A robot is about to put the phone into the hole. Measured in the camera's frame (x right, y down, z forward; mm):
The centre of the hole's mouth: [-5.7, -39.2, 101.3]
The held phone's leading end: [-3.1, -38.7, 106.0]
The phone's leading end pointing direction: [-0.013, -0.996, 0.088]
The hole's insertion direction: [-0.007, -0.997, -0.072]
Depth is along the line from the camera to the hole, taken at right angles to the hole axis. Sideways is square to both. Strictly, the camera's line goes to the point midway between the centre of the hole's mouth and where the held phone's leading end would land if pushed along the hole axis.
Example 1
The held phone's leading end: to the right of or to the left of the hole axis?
Right

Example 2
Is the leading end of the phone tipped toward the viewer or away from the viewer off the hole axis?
Away

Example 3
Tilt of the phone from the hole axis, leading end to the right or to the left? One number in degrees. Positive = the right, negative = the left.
0

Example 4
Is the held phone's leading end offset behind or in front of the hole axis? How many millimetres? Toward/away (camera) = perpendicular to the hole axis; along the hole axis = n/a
4.6 mm behind
